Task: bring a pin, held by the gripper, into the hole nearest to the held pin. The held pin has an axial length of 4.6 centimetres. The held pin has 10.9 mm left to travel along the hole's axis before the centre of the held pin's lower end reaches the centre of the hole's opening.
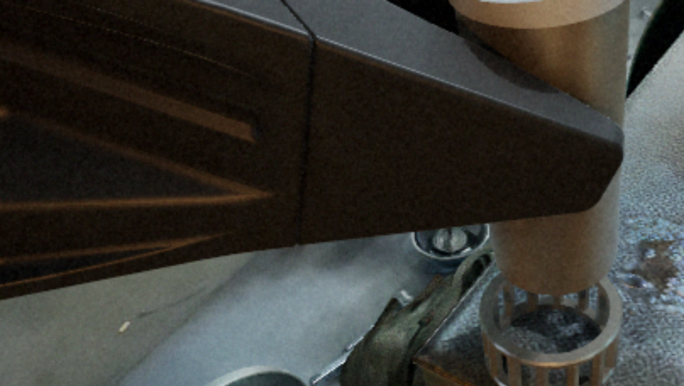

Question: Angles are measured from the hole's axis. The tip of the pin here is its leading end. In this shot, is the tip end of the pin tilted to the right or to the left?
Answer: It's tilted to the right.
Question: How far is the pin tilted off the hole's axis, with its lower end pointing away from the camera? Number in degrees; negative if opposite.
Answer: 1
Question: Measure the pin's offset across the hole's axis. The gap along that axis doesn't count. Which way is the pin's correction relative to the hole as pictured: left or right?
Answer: Left
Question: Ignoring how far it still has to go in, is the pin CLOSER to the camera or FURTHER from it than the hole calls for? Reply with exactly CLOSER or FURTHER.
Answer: FURTHER
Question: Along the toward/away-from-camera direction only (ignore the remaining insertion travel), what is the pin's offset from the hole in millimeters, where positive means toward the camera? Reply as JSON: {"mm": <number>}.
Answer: {"mm": -2.4}
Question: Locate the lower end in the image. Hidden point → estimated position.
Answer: (555, 251)
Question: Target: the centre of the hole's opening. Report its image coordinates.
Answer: (550, 305)
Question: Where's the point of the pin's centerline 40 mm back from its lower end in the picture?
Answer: (542, 6)
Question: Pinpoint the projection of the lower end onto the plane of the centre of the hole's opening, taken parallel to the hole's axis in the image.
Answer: (555, 295)
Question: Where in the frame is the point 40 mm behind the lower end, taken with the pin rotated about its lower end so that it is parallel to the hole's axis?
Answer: (556, 3)
